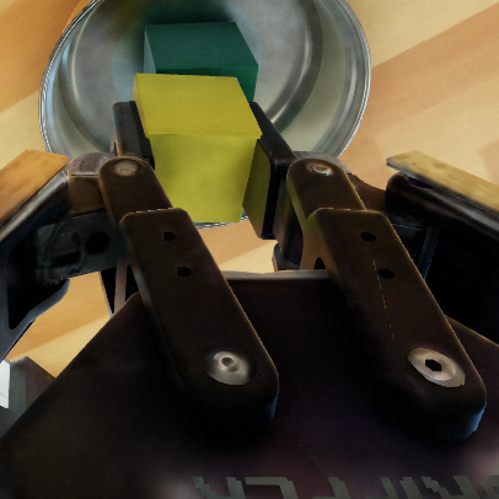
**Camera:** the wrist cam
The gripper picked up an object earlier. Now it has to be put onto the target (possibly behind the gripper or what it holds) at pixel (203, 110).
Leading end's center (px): [178, 116]
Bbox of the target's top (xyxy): [151, 64, 260, 151]
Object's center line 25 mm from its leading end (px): [192, 170]
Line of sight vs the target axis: 35°
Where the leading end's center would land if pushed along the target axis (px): [176, 109]
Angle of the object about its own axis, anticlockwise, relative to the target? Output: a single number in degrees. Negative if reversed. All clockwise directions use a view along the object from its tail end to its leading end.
-6
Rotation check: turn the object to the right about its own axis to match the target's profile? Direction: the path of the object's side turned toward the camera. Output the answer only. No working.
No
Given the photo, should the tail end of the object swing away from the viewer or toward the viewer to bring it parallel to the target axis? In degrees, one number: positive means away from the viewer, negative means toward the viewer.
0
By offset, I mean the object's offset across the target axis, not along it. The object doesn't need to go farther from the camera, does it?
Yes, it does.
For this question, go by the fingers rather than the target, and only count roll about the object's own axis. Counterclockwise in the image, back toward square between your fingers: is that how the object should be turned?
Yes
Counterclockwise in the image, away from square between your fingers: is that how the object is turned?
No
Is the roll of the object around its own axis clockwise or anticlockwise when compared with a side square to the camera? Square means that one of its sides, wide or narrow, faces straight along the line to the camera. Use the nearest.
Clockwise
